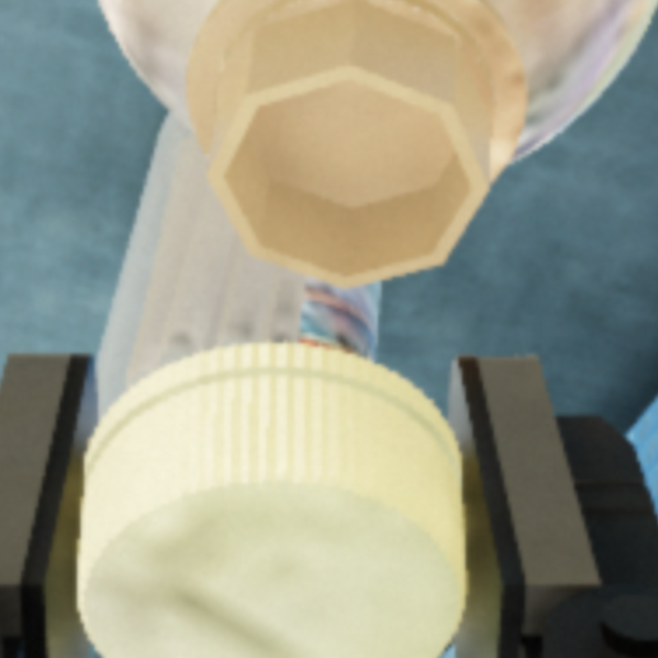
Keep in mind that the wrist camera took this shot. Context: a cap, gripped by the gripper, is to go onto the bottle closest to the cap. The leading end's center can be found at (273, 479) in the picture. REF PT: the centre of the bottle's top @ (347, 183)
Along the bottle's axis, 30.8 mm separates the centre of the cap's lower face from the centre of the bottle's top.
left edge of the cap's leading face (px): (83, 473)
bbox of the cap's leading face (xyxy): [83, 340, 460, 601]
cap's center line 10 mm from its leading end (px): (274, 573)
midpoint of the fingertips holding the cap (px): (272, 492)
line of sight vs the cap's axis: 46 degrees
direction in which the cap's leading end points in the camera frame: [-0.03, -0.71, 0.70]
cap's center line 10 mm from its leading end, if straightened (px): (263, 573)
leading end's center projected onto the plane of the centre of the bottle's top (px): (299, 234)
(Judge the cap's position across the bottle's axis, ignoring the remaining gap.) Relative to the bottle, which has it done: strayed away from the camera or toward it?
away
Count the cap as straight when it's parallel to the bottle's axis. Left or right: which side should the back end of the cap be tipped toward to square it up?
Left
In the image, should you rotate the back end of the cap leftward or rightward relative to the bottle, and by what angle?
Leftward, 5°
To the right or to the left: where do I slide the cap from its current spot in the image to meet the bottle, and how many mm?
To the right, 4 mm
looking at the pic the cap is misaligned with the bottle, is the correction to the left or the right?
to the right
